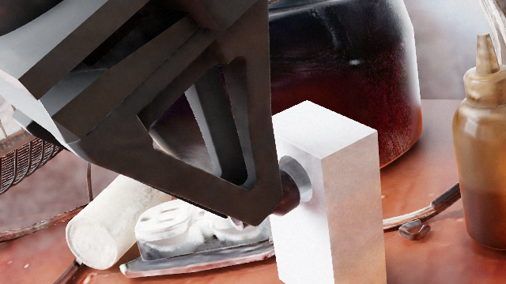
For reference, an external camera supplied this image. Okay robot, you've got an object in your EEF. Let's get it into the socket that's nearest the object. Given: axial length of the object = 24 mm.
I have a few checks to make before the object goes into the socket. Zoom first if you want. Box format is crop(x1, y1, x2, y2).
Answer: crop(250, 140, 350, 240)
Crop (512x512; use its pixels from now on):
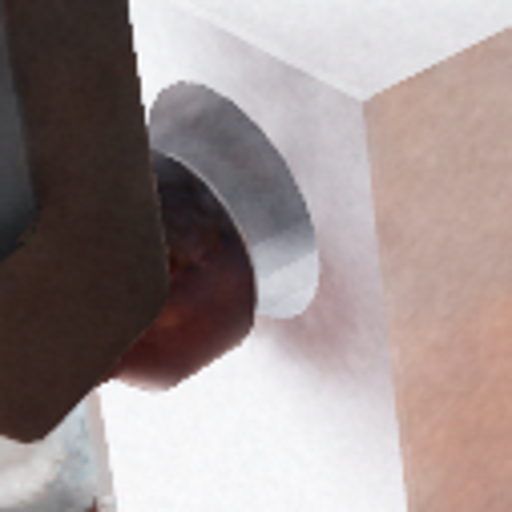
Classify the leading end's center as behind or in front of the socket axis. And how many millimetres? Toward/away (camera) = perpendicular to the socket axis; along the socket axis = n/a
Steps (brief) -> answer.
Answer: Leading end at [196, 237], socket at [230, 199]
Gap along the axis ≈ 3.2 mm
Pushed straight in, it lands at [231, 219]
Its miss has a component of 8.5 px away from the viewer
Scale that way ≈ 6.83 px/mm
Offset = 8.5 / 6.83 = 1.2 mm
Answer: Behind, 1.2 mm
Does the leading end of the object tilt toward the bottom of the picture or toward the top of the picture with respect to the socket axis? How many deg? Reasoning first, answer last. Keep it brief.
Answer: Leading end at [196, 237]
10 mm back along its center line: [83, 301]
If it were straight, that would be at [82, 296]
The difference has a component of 4.5 px toward the bottom of the picture
At about 14.58 px/mm, that's 4.5 / 14.58 = 0.3 mm
Its rear end leans asin(0.3 / 10) = 2° that way, so its leading end points toward the top of the picture
Answer: Up, 2°
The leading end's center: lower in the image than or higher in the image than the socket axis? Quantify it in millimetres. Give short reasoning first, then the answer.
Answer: Leading end at [196, 237], socket at [230, 199]
Gap along the axis ≈ 3.2 mm
Pushed straight in, it lands at [231, 219]
Its miss has a component of 18.1 px toward the bottom of the picture
Scale that way ≈ 14.26 px/mm
Offset = 18.1 / 14.26 = 1.3 mm
Answer: Lower, 1.3 mm
